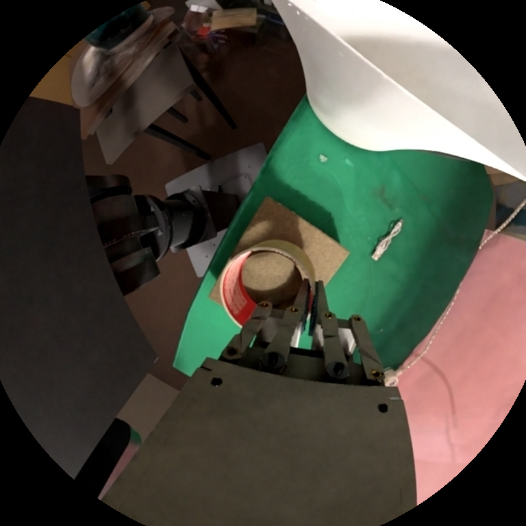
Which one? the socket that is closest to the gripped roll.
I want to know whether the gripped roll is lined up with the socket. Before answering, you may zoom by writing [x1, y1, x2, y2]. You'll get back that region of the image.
[170, 200, 370, 400]
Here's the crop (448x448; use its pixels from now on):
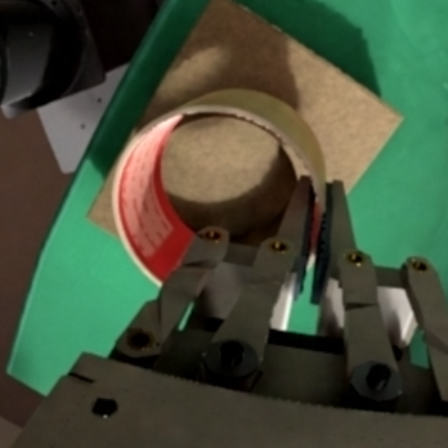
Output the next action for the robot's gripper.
Tilt the gripped roll's back end 9° to the right and 3° further from the camera, pivoting on its leading end. Shift the gripped roll 7 mm to the left and 21 mm further from the camera. Then slide it straight in.
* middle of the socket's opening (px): [220, 193]
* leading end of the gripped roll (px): [238, 176]
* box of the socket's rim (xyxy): [143, 117, 298, 259]
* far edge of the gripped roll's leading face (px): [223, 251]
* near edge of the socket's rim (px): [233, 118]
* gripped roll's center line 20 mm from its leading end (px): [229, 190]
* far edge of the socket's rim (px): [208, 258]
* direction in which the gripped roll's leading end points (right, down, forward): [0.25, -0.22, 0.94]
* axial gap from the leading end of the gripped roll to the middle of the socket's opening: 24 mm
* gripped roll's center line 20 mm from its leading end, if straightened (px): [236, 193]
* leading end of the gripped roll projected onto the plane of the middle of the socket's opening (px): [240, 158]
